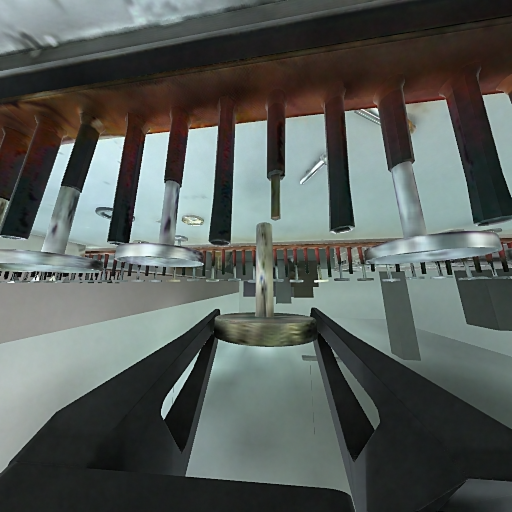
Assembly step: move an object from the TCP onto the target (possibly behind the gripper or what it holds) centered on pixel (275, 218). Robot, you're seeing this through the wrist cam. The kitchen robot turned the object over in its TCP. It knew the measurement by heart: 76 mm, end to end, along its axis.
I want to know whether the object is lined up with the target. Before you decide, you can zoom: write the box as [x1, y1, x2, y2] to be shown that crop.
[210, 170, 310, 270]
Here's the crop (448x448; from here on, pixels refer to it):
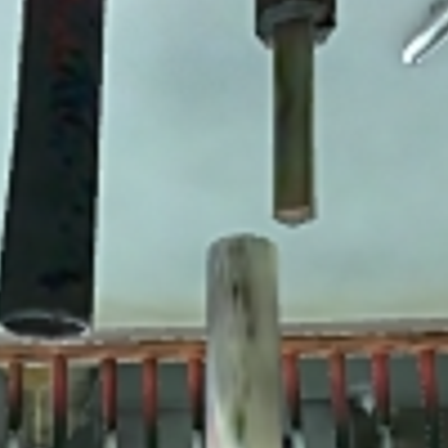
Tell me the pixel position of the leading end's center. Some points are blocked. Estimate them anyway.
(243, 251)
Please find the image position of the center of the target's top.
(294, 219)
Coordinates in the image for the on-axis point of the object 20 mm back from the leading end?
(243, 359)
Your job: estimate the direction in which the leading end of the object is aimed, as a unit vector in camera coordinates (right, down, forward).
[0.01, -0.96, 0.27]
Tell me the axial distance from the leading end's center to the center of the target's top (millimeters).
8
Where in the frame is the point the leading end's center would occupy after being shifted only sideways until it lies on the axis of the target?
(295, 261)
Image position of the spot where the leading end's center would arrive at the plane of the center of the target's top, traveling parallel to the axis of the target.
(242, 207)
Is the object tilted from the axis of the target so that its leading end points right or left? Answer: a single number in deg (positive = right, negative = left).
0
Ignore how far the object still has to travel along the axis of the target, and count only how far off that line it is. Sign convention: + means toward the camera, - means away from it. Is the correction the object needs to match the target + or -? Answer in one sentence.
The correction is -.
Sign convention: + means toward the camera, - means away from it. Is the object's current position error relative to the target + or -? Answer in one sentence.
The error is +.
